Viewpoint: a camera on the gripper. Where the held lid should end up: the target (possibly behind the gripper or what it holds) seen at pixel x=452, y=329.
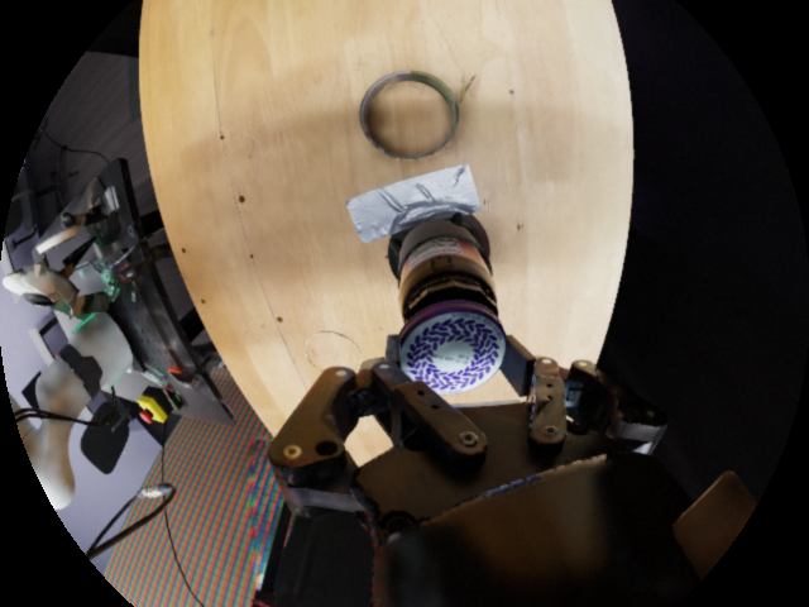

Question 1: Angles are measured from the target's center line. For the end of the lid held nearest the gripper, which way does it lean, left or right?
right

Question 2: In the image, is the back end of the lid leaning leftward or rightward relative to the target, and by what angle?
Rightward, 4.2°

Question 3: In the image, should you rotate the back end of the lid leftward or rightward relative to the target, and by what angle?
Leftward, 4.2°

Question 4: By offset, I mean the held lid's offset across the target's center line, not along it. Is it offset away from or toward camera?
Away

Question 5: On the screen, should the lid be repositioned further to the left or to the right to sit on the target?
It should be repositioned further to the right.

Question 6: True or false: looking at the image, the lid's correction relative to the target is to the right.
True
